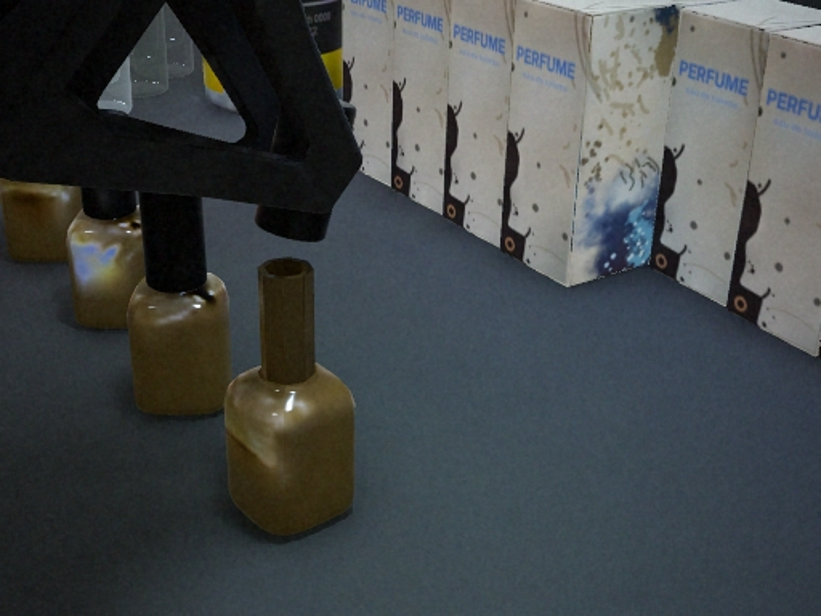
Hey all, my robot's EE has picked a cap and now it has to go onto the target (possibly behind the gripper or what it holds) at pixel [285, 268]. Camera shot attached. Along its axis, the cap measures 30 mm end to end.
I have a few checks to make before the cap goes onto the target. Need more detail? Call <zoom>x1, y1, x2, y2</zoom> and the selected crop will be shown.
<zoom>200, 170, 370, 340</zoom>
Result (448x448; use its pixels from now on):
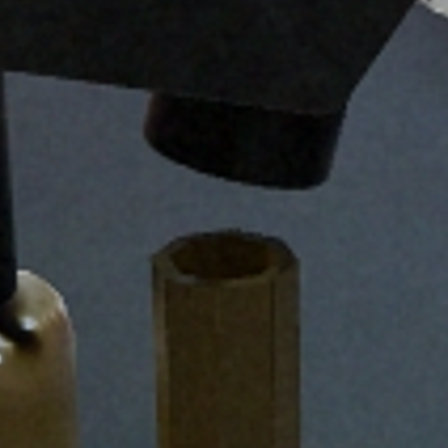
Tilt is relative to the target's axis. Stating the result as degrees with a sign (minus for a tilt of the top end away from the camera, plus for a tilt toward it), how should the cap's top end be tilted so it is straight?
+8.4°
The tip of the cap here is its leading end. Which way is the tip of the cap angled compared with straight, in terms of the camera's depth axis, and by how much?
Toward the camera, 8.4°
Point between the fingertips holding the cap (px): (315, 30)
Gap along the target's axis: 5.7 mm
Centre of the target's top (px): (224, 258)
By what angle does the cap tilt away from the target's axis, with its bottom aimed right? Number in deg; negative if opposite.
-14.6
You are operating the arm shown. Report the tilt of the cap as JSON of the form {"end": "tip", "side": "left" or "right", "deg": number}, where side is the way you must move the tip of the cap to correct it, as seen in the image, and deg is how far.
{"end": "tip", "side": "right", "deg": 14.6}
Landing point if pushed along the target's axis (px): (235, 226)
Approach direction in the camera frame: [-0.02, 0.90, 0.44]
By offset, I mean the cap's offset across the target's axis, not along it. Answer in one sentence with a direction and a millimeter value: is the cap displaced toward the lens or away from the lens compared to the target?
It is displaced 6.4 mm away from the lens.
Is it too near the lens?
No
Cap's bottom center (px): (234, 162)
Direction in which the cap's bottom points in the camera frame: [-0.26, 0.93, 0.27]
